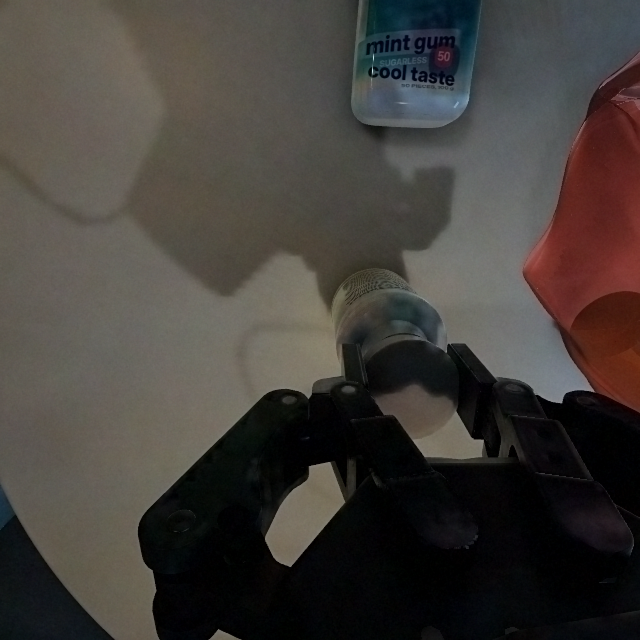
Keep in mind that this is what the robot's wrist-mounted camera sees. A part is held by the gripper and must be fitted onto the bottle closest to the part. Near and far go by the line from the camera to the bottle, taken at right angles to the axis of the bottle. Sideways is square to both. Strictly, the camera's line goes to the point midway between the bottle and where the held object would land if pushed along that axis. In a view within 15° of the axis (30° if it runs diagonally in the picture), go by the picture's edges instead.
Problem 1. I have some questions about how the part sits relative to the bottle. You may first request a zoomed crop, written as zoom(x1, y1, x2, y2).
zoom(330, 300, 480, 450)
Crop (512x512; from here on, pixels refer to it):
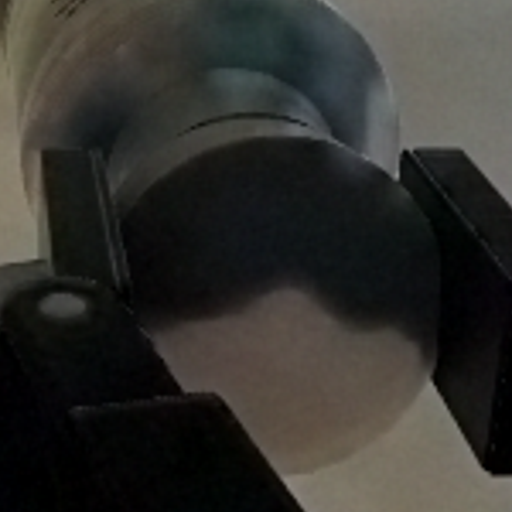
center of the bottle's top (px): [244, 222]
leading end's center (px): [250, 279]
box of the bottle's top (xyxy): [126, 110, 362, 328]
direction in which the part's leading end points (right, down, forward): [0.01, -0.11, 0.99]
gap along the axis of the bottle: 15.3 mm
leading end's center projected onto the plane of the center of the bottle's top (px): [225, 226]
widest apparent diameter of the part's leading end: 327 px
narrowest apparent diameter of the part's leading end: 315 px
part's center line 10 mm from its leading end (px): [268, 302]

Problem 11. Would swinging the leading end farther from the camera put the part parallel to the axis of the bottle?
no

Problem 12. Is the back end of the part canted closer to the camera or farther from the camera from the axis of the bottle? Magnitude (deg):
closer, 11°

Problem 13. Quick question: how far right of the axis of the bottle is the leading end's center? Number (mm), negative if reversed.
-2.4

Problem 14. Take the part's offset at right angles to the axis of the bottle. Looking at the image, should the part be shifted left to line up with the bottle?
No
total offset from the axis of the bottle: 2.5 mm
